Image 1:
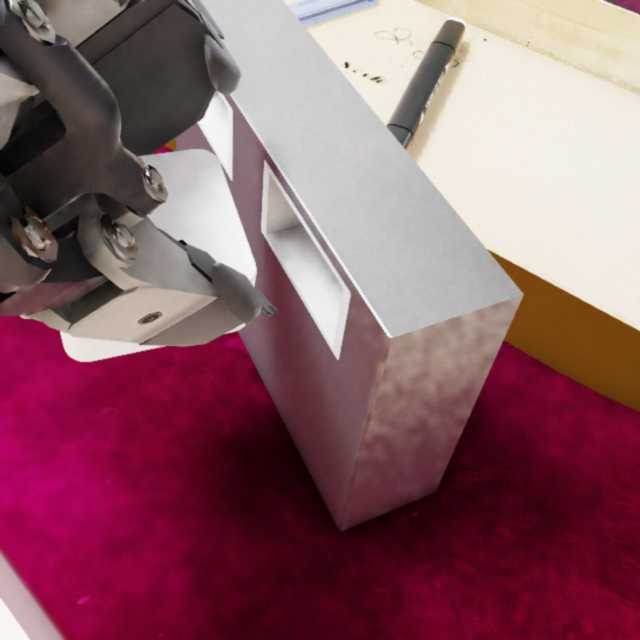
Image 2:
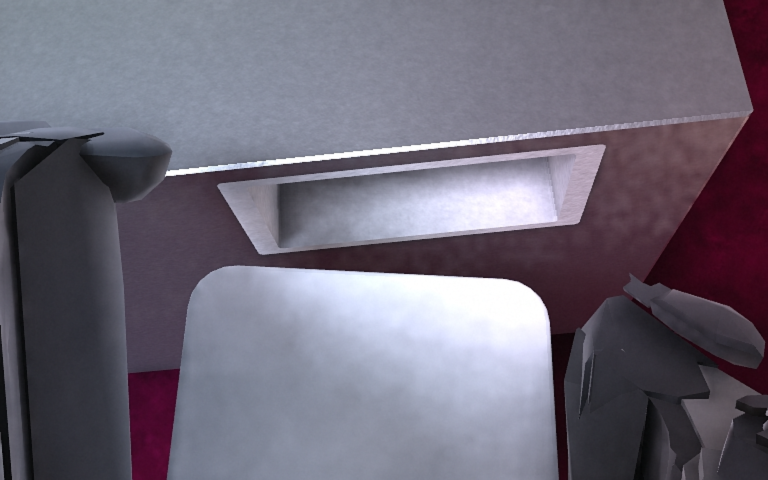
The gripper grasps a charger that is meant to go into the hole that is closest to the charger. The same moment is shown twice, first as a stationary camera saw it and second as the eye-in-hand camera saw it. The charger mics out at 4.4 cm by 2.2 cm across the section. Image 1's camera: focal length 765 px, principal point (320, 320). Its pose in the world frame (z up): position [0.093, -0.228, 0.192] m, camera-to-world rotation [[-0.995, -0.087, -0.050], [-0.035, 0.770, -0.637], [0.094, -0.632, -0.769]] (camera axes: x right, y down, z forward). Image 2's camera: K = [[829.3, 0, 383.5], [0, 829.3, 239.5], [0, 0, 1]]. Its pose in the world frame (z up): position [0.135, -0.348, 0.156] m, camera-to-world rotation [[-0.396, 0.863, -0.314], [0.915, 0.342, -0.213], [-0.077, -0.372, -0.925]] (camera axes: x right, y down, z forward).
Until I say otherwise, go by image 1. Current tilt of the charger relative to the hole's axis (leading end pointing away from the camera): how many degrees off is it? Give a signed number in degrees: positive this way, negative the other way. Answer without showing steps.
-3

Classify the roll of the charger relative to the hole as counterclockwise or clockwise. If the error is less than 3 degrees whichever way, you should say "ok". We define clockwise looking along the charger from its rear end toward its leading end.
Clockwise

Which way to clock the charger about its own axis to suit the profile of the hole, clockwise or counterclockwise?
Counterclockwise

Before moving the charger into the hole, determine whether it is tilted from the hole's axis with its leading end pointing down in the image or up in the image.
Down

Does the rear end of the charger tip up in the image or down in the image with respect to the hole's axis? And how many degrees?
5 degrees up
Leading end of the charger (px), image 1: (234, 236)
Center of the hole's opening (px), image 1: (300, 258)
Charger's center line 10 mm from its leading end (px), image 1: (196, 242)
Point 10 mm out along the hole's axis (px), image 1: (266, 267)
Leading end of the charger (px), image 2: (367, 299)
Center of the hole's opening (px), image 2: (413, 205)
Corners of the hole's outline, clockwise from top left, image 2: (245, 187), (577, 153), (557, 221), (279, 248)
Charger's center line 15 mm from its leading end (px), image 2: (363, 410)
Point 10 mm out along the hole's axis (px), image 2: (419, 268)
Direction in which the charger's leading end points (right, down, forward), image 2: [0.02, -0.92, 0.39]
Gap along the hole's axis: 16.3 mm
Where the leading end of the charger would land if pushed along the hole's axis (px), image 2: (360, 191)
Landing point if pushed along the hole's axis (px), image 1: (291, 221)
